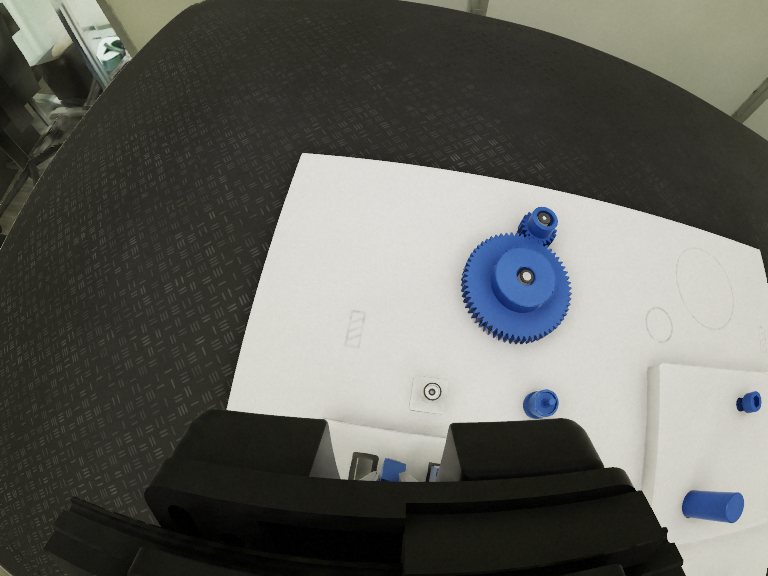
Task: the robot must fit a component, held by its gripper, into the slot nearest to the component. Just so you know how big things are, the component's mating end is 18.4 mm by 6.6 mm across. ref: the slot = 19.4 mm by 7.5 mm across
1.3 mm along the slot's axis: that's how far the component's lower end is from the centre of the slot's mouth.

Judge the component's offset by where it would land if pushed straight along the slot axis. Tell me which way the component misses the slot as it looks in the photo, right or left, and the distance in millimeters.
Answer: Right, 12.2 millimeters
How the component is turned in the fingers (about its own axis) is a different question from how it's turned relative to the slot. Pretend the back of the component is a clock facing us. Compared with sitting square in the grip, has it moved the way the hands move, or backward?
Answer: It has moved the way the hands move, 15.8°.
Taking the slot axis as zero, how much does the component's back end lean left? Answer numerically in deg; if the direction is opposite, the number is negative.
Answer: 0.4
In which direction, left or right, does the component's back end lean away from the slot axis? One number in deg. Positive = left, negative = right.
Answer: 0.4
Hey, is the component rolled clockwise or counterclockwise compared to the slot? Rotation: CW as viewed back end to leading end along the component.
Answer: clockwise
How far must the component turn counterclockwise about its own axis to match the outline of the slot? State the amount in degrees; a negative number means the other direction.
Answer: 8.2
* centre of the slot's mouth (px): [361, 478]
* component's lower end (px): [388, 477]
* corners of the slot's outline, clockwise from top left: [357, 457], [373, 459], [366, 499], [350, 496]
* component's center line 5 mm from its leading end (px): [388, 480]
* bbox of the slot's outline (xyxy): [350, 457, 373, 499]
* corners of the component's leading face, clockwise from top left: [387, 457], [401, 461], [388, 497], [375, 493]
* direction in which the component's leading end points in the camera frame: [0.01, 0.25, 0.97]
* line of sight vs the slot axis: 7.2°
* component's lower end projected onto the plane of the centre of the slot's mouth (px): [388, 477]
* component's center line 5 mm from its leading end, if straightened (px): [388, 478]
